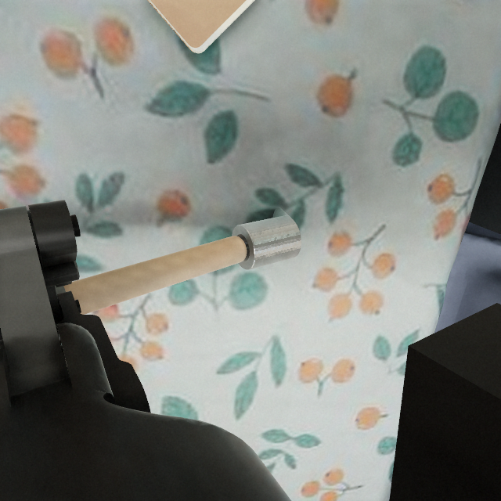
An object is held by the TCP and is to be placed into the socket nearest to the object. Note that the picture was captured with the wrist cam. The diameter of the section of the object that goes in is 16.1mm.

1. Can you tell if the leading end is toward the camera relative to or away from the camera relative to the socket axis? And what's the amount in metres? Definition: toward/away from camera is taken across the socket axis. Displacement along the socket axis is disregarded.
Toward, 0.0039 m
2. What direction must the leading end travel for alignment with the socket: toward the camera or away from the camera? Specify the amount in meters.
Away, 0.0039 m
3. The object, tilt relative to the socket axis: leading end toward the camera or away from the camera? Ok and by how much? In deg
Away, 6 deg
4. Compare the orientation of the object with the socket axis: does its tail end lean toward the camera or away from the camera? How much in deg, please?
Toward, 6 deg
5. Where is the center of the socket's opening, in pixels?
[242, 247]
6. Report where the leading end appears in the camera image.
[242, 247]
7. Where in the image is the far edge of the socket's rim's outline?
[236, 249]
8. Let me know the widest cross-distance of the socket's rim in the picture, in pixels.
28 px
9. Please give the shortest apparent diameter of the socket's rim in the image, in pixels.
13 px
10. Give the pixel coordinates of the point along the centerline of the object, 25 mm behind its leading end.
[206, 258]
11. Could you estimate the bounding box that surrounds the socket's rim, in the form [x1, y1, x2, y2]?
[235, 234, 249, 261]
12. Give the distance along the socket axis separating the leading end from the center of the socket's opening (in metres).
0.0021 m
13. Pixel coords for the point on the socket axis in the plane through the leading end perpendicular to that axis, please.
[239, 248]
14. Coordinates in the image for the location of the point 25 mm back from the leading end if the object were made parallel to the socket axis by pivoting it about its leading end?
[204, 256]
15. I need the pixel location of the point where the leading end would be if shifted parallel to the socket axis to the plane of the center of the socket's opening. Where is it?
[245, 246]
